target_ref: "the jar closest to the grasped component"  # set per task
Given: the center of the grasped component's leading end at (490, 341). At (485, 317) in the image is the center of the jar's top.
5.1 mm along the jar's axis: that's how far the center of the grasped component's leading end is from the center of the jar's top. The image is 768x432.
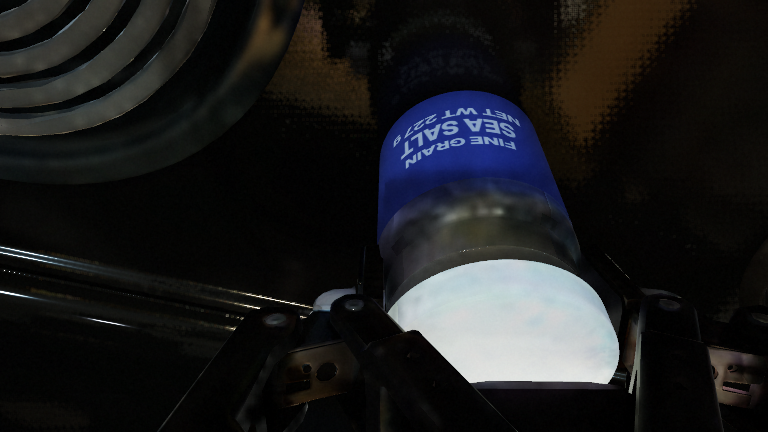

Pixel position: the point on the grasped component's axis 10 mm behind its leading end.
(496, 370)
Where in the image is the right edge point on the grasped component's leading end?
(606, 322)
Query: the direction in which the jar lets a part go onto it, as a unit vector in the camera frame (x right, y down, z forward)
[0.00, -0.66, 0.75]
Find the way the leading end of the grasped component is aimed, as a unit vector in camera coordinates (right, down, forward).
[0.00, -0.61, 0.79]
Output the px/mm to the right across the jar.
3.4
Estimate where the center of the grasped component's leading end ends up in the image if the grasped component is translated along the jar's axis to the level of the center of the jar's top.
(487, 326)
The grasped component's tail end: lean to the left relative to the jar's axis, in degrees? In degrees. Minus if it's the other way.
-0.9
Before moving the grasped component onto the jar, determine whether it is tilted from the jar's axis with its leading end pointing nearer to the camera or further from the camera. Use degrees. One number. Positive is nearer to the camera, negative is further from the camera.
-3.1
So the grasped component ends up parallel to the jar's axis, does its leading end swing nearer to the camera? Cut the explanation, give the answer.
Yes
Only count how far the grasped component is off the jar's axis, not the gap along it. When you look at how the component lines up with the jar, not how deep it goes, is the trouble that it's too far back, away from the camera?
Yes
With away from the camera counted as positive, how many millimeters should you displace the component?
-4.7 mm
